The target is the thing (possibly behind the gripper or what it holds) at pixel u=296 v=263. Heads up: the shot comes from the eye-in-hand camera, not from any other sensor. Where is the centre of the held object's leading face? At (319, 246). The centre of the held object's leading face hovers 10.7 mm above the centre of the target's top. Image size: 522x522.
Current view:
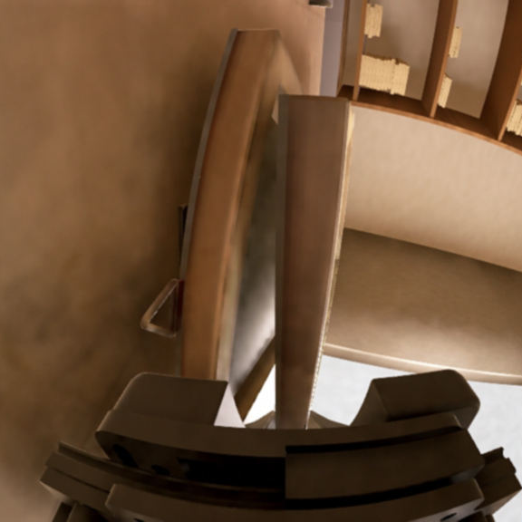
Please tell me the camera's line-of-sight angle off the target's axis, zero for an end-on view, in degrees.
81.8
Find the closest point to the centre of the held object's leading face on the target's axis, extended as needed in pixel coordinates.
(313, 267)
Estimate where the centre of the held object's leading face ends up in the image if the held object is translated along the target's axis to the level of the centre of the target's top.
(303, 243)
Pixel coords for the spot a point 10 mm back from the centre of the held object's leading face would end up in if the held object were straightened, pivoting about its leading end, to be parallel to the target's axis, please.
(334, 249)
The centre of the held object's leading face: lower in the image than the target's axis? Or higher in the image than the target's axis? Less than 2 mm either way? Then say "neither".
higher
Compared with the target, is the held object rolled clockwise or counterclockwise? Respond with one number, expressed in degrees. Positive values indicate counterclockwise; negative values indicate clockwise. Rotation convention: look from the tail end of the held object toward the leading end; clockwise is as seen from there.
21.3
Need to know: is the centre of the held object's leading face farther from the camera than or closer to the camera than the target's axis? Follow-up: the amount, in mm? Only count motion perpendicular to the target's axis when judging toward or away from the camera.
Unclear from this view: somewhere between 0 mm and 18 mm farther. I'd look again from closer, or from another side.
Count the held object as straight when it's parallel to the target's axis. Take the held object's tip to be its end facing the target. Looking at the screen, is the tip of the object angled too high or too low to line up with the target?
Too low
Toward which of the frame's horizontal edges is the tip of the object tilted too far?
Toward the bottom edge
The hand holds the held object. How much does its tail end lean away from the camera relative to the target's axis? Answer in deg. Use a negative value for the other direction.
-0.4
